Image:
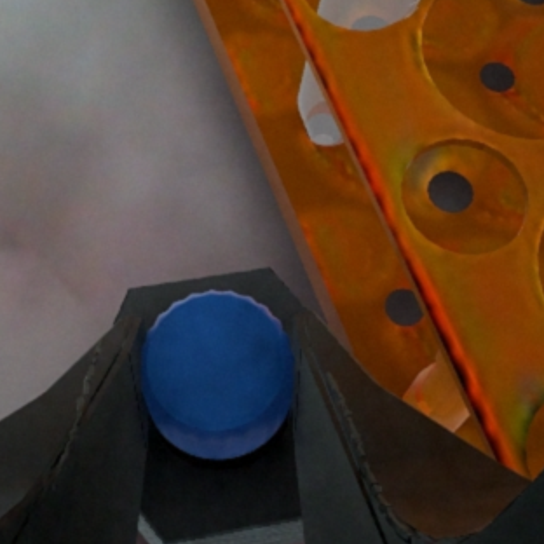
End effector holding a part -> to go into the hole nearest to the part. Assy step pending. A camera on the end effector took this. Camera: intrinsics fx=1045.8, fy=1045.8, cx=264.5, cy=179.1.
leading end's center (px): (219, 384)
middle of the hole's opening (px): (220, 396)
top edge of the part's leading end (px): (220, 313)
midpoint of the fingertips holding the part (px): (215, 304)
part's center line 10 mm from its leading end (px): (216, 365)
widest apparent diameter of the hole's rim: 145 px
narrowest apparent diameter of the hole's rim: 142 px
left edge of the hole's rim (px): (147, 395)
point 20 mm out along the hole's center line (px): (224, 357)
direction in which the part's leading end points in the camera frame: [-0.01, 0.43, 0.90]
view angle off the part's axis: 14°
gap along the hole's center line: 9.7 mm
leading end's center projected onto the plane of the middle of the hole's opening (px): (217, 401)
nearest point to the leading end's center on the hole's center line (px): (222, 378)

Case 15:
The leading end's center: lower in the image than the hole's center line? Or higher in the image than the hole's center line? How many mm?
0.8 mm lower

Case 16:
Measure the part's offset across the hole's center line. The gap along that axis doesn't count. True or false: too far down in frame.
True

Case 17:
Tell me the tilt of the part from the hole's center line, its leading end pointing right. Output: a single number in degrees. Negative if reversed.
+3

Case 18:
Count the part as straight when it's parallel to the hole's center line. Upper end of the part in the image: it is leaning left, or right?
left
